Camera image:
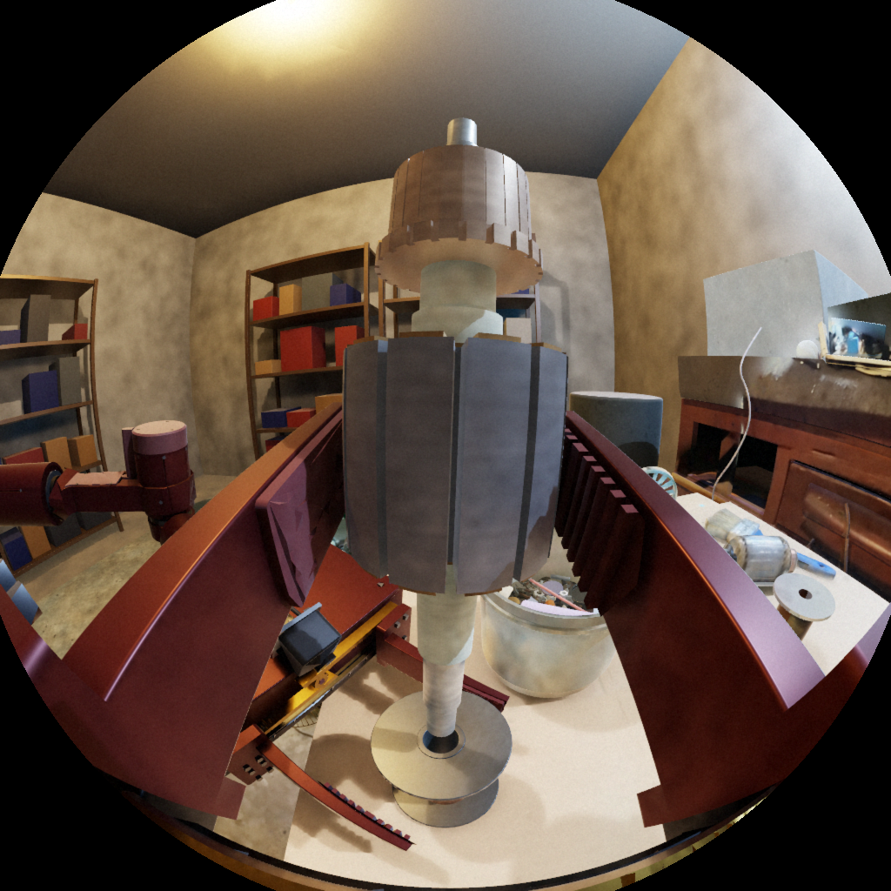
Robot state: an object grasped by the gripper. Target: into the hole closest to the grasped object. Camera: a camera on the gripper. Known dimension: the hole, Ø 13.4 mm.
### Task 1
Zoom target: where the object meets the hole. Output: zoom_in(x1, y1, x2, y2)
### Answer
zoom_in(410, 680, 510, 780)
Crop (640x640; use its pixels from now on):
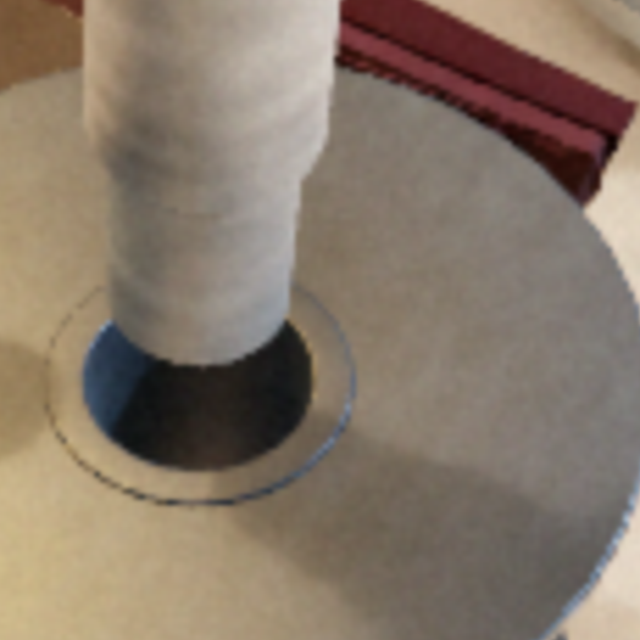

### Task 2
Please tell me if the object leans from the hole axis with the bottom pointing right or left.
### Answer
left

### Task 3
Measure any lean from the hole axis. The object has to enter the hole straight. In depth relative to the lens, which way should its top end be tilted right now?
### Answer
Toward the lens

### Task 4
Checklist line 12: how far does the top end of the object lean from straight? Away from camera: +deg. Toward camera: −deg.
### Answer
3°

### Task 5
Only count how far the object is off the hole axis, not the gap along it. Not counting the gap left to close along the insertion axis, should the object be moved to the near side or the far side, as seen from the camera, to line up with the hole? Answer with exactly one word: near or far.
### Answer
far
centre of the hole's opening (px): (198, 377)
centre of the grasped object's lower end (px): (197, 303)
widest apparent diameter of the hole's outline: 228 px
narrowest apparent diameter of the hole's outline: 179 px
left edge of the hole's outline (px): (84, 383)
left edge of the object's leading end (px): (107, 306)
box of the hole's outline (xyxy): [85, 289, 312, 469]
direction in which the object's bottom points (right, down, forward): [-0.03, 0.99, 0.16]
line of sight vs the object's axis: 31 degrees
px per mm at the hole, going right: 16.5
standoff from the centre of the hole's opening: 14.6 mm
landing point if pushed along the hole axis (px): (206, 404)
